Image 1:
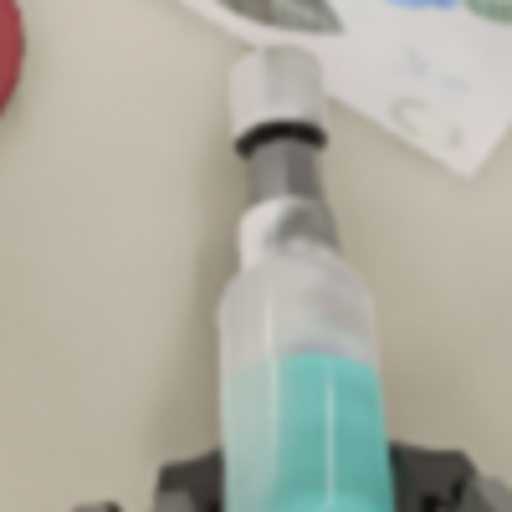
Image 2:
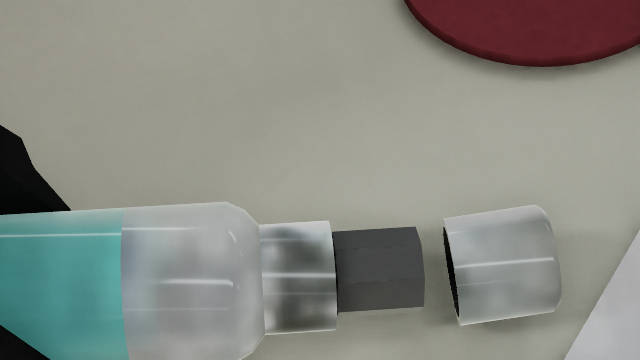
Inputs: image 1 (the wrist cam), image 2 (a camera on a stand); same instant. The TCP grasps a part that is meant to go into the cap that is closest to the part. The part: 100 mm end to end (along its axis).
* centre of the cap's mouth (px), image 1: (281, 143)
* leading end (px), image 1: (283, 163)
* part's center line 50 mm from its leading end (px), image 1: (296, 332)
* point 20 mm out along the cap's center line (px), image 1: (286, 211)
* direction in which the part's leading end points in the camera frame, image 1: [-0.02, -0.90, 0.44]
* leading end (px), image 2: (417, 269)
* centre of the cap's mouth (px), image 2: (451, 271)
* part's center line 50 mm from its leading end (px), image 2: (198, 283)
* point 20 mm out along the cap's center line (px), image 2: (365, 284)
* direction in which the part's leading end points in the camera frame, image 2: [1.00, -0.06, 0.07]
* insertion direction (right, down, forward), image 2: [0.99, -0.15, -0.05]
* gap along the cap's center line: 7.7 mm
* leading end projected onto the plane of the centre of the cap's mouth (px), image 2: (450, 264)
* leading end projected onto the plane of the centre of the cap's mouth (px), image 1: (282, 136)
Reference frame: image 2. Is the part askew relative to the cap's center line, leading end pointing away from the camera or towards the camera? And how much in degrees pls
away, 7°
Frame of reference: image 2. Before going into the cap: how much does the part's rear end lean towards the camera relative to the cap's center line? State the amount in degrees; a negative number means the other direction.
7
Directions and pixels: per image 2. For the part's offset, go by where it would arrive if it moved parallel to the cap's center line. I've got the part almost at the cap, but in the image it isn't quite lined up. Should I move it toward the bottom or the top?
bottom
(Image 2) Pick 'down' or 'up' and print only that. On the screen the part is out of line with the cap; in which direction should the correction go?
down
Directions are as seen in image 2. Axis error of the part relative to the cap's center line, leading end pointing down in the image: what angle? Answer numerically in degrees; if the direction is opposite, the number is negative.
5
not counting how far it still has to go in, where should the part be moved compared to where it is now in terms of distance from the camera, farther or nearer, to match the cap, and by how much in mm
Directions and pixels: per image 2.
farther, 3.0 mm
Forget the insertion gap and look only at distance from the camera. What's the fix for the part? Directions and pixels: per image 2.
Move it away from the camera.
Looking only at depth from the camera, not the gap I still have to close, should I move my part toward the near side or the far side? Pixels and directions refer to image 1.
Toward the far side.
